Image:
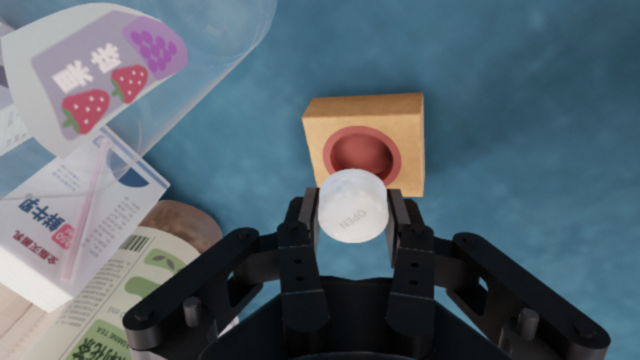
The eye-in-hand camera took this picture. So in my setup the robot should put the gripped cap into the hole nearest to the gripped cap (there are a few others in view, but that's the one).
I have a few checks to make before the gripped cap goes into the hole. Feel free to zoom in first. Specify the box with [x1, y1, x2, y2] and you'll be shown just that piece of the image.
[280, 120, 450, 290]
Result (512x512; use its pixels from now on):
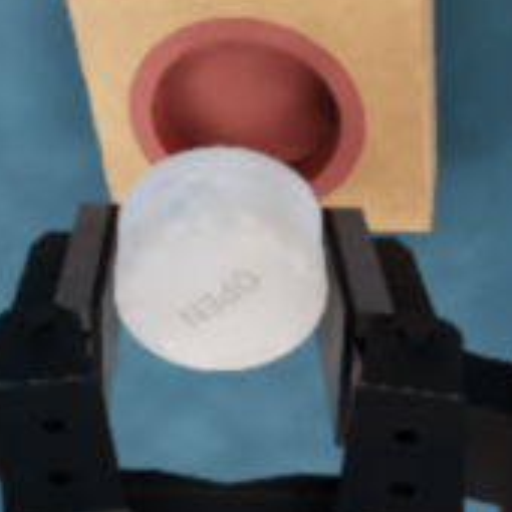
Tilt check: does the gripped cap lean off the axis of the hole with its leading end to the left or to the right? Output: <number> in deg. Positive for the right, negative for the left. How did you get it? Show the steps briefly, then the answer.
Leading end at [219, 229]
10 mm back along its center line: [219, 269]
If it were straight, that would be at [207, 269]
The difference has a component of 11.7 px to the right
At about 6.41 px/mm, that's 11.7 / 6.41 = 1.8 mm
Its rear end leans asin(1.8 / 10) = 10° that way, so its leading end points to the left
Final answer: -10
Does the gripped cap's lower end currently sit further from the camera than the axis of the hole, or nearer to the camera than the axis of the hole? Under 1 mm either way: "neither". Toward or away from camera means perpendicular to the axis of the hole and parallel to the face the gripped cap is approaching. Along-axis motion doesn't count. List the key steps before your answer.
Leading end at [219, 229], hole at [244, 121]
Gap along the axis ≈ 26.9 mm
Pushed straight in, it lands at [246, 133]
Its miss has a component of 11.0 px further from the camera
Scale that way ≈ 4.49 px/mm
Offset = 11.0 / 4.49 = 2.4 mm
Final answer: further
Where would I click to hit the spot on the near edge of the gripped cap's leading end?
[241, 147]
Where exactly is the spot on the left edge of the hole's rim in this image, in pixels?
[152, 95]
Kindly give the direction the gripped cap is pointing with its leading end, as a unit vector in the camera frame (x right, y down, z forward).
[0.06, -0.60, 0.80]
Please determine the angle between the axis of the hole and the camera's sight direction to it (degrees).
36
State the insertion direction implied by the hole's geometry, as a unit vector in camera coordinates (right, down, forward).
[0.25, -0.61, 0.76]
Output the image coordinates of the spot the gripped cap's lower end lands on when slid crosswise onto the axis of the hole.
[216, 216]
